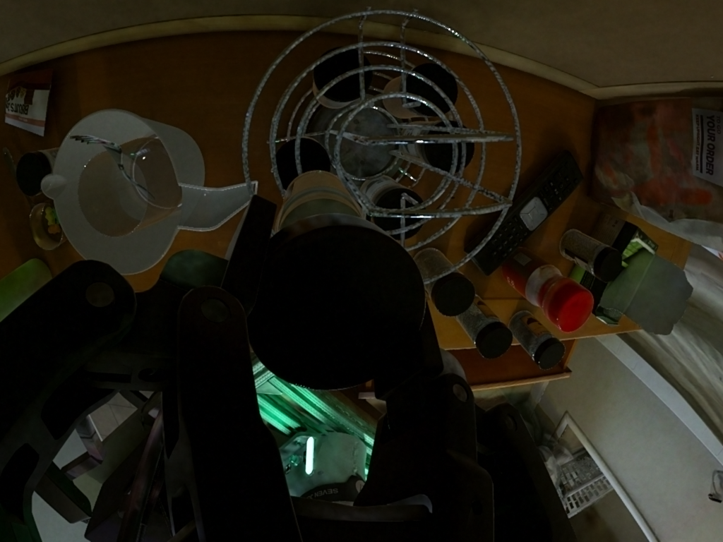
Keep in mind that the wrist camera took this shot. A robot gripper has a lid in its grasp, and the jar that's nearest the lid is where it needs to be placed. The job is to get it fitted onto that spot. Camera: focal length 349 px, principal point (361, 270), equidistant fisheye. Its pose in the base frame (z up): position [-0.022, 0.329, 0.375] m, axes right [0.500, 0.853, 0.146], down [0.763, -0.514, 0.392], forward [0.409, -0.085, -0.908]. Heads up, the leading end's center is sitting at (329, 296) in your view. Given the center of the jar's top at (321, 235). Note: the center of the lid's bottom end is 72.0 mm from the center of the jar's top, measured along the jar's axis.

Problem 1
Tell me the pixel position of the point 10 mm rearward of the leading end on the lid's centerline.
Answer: (337, 313)
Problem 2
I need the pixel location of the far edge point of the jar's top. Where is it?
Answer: (326, 272)
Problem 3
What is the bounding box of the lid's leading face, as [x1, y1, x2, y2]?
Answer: [244, 213, 408, 364]
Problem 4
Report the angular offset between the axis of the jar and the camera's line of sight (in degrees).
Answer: 17°
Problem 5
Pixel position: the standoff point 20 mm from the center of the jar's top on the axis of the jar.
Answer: (323, 249)
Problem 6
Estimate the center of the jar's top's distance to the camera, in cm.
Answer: 16.2 cm
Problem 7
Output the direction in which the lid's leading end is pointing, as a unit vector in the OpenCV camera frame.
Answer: [-0.27, -0.36, 0.89]
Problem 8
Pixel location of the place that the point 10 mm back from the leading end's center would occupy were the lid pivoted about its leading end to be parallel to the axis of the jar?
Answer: (332, 314)
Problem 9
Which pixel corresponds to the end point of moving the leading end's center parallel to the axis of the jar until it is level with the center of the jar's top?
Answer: (320, 223)
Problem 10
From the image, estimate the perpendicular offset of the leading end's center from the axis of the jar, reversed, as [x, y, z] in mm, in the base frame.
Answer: [5.0, -2.3, 0.0]
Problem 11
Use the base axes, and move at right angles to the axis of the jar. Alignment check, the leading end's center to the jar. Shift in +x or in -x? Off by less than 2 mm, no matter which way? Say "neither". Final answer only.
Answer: +x
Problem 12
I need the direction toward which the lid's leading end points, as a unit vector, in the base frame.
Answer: [-0.04, -0.12, -0.99]
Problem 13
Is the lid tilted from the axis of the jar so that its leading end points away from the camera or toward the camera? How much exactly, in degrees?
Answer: Away, 1°
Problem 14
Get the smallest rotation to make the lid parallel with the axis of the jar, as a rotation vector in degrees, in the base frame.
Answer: [7, -2, 0]
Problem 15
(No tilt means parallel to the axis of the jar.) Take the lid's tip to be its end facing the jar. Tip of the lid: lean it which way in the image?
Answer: Right
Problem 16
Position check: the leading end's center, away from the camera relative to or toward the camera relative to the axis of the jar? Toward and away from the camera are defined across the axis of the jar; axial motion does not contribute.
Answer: Toward
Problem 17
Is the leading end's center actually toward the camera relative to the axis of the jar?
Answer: Yes
